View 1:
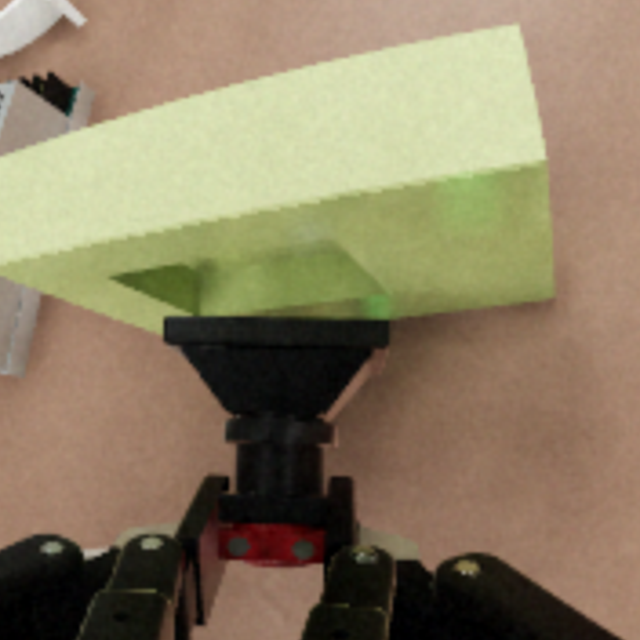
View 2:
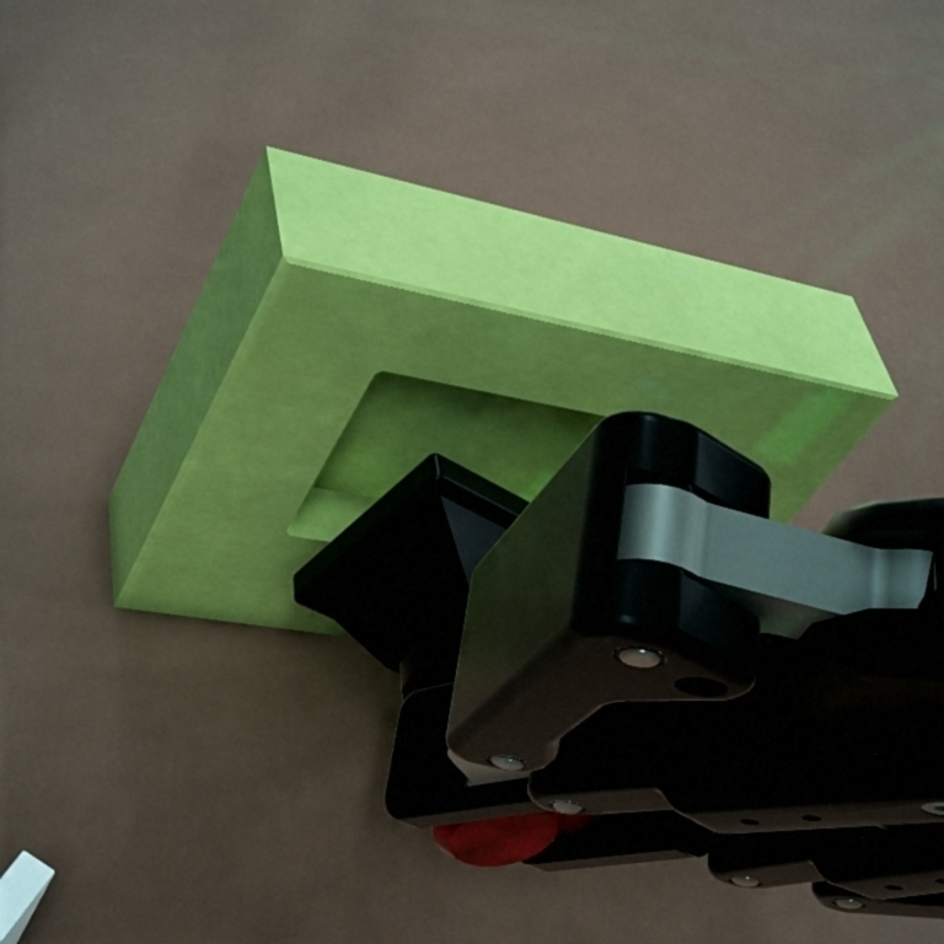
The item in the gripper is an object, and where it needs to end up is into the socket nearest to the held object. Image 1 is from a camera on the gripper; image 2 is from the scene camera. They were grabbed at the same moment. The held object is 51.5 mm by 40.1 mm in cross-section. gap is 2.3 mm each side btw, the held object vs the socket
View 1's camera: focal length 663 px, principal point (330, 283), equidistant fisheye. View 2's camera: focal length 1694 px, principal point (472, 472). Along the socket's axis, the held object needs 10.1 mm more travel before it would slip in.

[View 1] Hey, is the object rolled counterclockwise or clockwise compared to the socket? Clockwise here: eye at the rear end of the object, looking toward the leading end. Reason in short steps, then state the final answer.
Across its leading end, its midline runs from (183, 332) to (386, 335)
Matched to the socket, that would run from (195, 339) to (382, 328)
So it's rolled about 17° clockwise
So: Clockwise
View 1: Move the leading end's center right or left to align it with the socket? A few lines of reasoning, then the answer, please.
Leading end at (283, 334), socket at (253, 285)
Gap along the axis ≈ 10.1 mm
Pushed straight in, it lands at (282, 295)
Its miss has a component of 29.0 px right
Scale that way ≈ 4.03 px/mm
Offset = 29.0 / 4.03 = 7.2 mm
So: Left
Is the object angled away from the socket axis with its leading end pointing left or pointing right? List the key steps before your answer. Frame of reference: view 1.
Leading end at (283, 334)
50 mm back along its center line: (277, 535)
If it were straight, that would be at (289, 535)
The difference has a component of 12.2 px left
At about 4.15 px/mm, that's 12.2 / 4.15 = 2.9 mm
Its rear end leans asin(2.9 / 50) = 3° that way, so its leading end points right
So: Right
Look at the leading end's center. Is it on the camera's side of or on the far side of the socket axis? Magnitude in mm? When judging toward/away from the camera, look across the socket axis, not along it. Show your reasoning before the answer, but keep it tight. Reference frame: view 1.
View 1: leading end at (283, 334), socket at (253, 285)
View 2: leading end at (465, 564), socket at (469, 481)
Let g be the gap along the axis, d the offset away from view 1's camera, and s the offset to the right in view 1
s ≈ 7.2 mm
In view 1 it looks 12.3 mm out along the axis: 0.96 g + 0.28 d - 0.01 s = 12.3
In view 2 it looks -4.2 mm across the axis (right is positive): -0.85 d + 0.53 s = -4.2
Solving: g = 10.1 mm, d = 9.4 mm
So: Far side, 9.4 mm
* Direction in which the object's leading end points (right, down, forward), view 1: [0.02, -0.96, 0.29]
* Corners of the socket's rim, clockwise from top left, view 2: (377, 369), (657, 426), (547, 575), (284, 534)
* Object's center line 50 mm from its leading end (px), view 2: (506, 793)
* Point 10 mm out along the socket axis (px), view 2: (479, 522)
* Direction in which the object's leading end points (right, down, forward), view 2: [-0.14, -0.72, 0.68]
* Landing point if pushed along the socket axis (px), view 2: (456, 522)
